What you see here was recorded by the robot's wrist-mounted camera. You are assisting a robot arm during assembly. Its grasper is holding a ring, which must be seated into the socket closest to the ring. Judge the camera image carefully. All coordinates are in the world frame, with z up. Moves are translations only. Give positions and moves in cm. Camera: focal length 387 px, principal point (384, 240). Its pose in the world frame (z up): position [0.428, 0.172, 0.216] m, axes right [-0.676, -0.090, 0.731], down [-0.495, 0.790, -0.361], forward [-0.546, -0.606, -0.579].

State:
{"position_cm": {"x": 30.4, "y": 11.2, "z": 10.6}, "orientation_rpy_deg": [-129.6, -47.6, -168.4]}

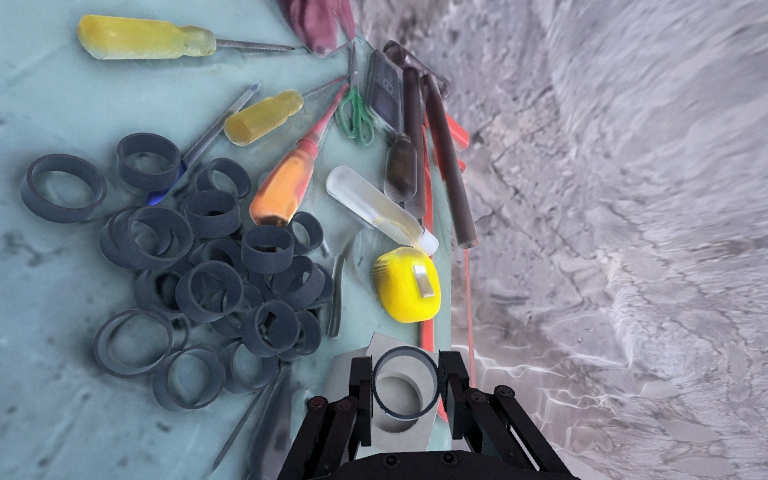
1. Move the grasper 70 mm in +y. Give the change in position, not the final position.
{"x": 0.0, "y": 7.0, "z": 0.0}
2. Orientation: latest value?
[-129.6, -47.6, -168.4]
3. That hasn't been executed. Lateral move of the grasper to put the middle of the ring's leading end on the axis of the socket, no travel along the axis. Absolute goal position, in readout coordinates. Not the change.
{"x": 30.5, "y": 10.8, "z": 10.5}
